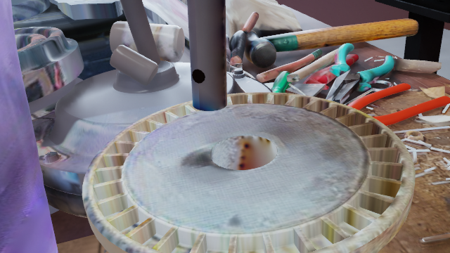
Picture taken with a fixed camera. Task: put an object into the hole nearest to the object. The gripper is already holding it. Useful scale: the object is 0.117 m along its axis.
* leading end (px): (209, 105)
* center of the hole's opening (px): (243, 151)
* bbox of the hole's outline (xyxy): [210, 135, 277, 170]
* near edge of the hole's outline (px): (246, 170)
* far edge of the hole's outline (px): (240, 135)
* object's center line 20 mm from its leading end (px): (208, 56)
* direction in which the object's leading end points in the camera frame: [0.02, 0.91, 0.41]
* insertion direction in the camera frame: [0.09, 0.89, 0.45]
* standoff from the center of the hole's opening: 18 mm
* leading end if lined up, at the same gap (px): (240, 111)
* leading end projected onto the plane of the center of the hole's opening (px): (214, 143)
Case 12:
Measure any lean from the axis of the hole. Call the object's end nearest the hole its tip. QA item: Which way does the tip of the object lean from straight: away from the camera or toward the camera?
The tip leans 2° toward the camera.
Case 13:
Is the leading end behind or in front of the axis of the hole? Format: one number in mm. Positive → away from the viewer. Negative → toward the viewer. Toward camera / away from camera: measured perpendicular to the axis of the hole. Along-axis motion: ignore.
+9
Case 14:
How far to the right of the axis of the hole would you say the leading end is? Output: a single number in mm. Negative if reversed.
-12
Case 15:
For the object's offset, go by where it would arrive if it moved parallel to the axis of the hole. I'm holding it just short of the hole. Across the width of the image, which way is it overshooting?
To the left.
